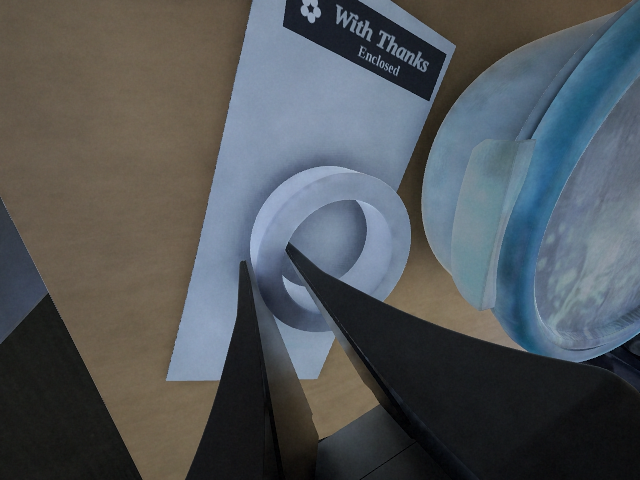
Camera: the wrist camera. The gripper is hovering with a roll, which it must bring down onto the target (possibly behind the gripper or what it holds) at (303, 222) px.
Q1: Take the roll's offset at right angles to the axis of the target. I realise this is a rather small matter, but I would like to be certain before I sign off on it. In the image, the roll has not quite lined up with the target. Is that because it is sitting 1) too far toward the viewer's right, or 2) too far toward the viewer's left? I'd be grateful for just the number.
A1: 1

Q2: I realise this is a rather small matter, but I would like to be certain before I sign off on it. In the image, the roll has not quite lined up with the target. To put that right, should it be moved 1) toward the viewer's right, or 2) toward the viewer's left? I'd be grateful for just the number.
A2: 2

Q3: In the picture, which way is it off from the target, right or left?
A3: right

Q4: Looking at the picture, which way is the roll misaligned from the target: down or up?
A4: Down

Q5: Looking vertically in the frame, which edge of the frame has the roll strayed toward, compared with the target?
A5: The bottom edge

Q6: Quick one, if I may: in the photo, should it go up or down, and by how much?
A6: Up, 8.0 mm
